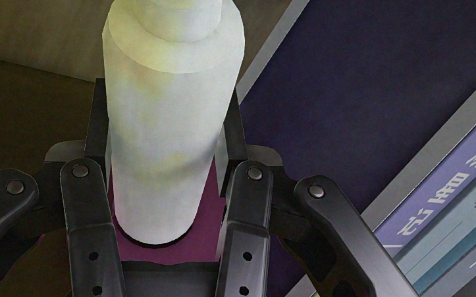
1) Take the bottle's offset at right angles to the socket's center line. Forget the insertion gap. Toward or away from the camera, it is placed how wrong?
Too far away from the camera
